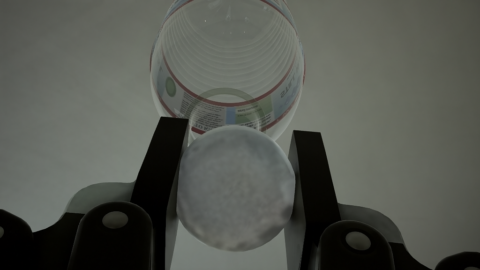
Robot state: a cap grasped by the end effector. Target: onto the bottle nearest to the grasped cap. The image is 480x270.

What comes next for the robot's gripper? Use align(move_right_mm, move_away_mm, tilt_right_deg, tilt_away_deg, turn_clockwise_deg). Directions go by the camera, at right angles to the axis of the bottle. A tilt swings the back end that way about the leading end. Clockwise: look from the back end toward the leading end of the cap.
align(-3.2, 9.5, -1, 24, 0)

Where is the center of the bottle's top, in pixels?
[223, 142]

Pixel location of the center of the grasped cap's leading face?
[233, 183]

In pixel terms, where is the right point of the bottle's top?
[259, 143]

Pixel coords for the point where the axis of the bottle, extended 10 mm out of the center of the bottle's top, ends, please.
[223, 159]

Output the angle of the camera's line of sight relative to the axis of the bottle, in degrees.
30°

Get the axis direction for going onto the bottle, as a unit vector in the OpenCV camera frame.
[0.00, -0.49, 0.87]

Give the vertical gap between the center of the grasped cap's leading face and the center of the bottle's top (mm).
36 mm

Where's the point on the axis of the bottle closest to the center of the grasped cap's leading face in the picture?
[219, 214]

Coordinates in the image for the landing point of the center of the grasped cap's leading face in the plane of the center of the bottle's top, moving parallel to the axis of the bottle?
[235, 115]
